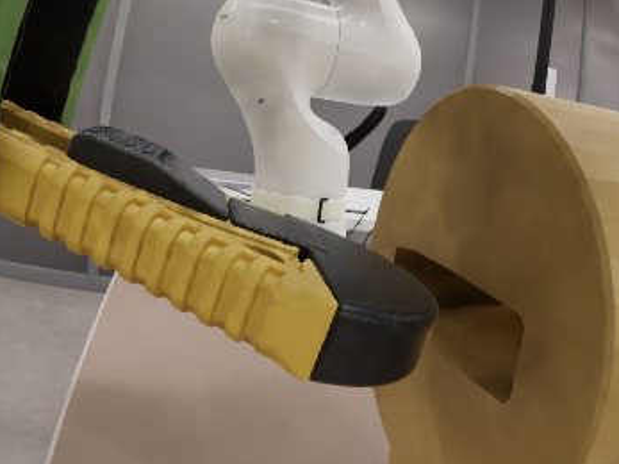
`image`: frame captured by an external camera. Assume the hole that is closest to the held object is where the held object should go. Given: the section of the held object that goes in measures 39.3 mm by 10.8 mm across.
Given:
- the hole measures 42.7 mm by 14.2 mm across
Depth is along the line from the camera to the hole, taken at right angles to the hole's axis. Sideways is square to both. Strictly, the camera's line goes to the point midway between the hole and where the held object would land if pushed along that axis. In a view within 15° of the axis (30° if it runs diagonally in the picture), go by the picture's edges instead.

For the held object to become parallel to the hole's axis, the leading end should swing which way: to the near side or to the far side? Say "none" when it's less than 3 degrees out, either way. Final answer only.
Near side
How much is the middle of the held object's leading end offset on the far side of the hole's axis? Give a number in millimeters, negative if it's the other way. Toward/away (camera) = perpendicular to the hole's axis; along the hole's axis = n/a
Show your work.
Leading end at [414, 311], hole at [441, 310]
Gap along the axis ≈ 6.6 mm
Pushed straight in, it lands at [453, 310]
Its miss has a component of 12.6 px to the near side
Scale that way ≈ 3.08 px/mm
Offset = 12.6 / 3.08 = 4.1 mm
Answer: -4.1
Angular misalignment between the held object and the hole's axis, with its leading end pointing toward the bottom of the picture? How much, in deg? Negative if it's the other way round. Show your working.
Leading end at [414, 311]
50 mm back along its center line: [69, 194]
If it were straight, that would be at [56, 283]
The difference has a component of 87.4 px toward the top of the picture
At about 7.85 px/mm, that's 87.4 / 7.85 = 11.1 mm
Its rear end leans asin(11.1 / 50) = 13° that way, so its leading end points toward the bottom of the picture
Answer: +13
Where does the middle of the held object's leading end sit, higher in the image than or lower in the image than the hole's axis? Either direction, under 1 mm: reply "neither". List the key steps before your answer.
Leading end at [414, 311], hole at [441, 310]
Gap along the axis ≈ 6.6 mm
Pushed straight in, it lands at [453, 310]
Its miss has a component of 0.7 px toward the bottom of the picture
Scale that way ≈ 6.28 px/mm
Offset = 0.7 / 6.28 = 0.1 mm
Answer: neither
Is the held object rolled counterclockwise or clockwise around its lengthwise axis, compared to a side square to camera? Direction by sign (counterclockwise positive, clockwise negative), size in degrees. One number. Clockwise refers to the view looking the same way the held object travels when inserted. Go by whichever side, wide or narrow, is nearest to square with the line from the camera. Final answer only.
-17
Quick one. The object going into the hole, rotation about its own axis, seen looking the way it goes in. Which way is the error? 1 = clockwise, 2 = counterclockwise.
1
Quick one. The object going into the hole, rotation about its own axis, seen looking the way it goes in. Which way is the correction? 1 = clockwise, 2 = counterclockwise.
2
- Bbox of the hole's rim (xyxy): [387, 240, 527, 411]
